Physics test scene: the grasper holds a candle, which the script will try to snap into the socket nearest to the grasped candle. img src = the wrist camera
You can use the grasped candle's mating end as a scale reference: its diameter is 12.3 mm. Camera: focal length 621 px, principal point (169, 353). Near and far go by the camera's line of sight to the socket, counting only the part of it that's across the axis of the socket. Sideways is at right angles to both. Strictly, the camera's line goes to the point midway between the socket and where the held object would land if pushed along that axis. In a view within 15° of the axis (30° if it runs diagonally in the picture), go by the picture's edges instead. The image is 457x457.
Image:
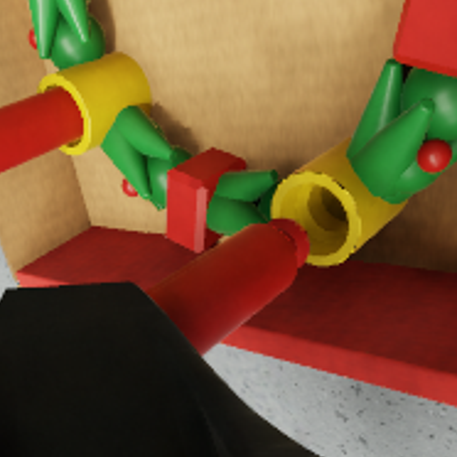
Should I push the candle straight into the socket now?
No. Tilt the candle's back end 3.6° away from the viewer, pivoting on its leading end. Then guide it straight in.
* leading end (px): (288, 241)
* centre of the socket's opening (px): (313, 220)
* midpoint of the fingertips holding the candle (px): (72, 352)
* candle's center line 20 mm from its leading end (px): (239, 276)
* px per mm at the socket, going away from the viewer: 3.4
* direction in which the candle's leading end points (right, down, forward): [0.63, -0.48, 0.61]
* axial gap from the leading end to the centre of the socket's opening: 11.5 mm
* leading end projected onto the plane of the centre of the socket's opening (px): (315, 220)
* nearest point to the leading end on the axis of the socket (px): (286, 240)
